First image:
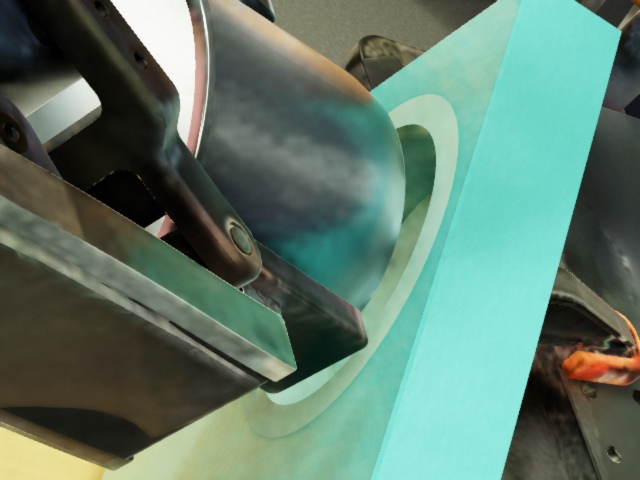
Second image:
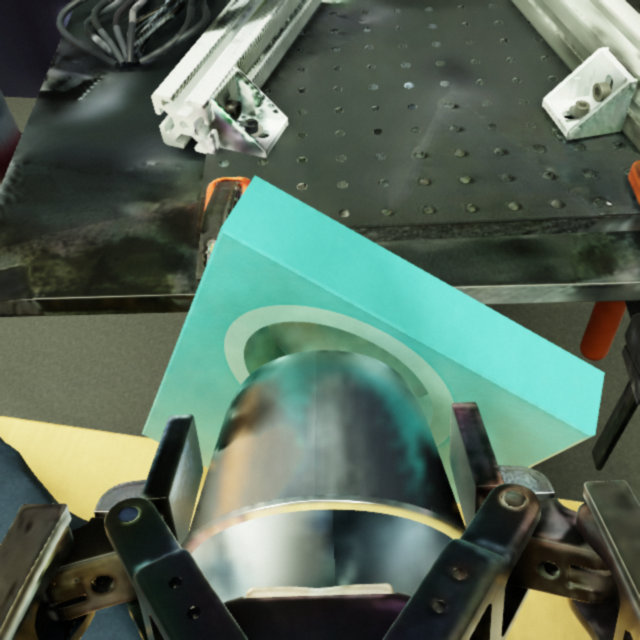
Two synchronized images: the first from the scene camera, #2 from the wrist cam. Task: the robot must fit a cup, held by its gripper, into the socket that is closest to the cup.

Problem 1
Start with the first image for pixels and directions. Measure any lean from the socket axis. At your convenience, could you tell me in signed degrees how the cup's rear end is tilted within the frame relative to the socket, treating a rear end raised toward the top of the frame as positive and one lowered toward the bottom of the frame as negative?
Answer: -10.0°
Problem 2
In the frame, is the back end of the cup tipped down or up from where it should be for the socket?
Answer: down
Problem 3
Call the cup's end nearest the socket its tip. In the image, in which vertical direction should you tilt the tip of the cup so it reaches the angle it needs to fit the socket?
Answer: Down
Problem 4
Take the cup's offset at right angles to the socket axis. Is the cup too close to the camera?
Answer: Yes.
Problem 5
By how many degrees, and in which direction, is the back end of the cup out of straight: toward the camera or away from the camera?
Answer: 19.7°, toward the camera
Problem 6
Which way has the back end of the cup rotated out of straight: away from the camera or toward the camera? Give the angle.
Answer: Toward the camera, 19.7°
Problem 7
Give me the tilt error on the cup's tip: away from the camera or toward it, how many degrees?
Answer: Away from the camera, 19.7°
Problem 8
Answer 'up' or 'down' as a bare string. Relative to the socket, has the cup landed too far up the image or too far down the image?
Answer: up
